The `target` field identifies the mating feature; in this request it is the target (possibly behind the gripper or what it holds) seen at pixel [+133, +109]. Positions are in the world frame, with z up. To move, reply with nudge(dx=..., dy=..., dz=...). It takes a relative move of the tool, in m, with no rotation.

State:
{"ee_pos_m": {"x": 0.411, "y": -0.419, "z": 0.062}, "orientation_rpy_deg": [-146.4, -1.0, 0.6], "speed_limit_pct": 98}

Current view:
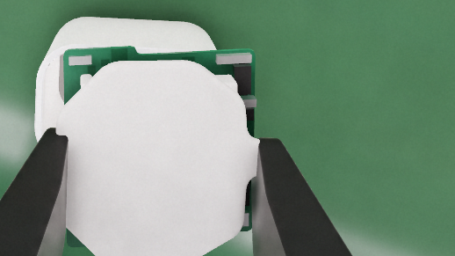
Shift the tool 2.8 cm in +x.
nudge(dx=0.028, dy=0.000, dz=0.000)
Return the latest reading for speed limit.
98%
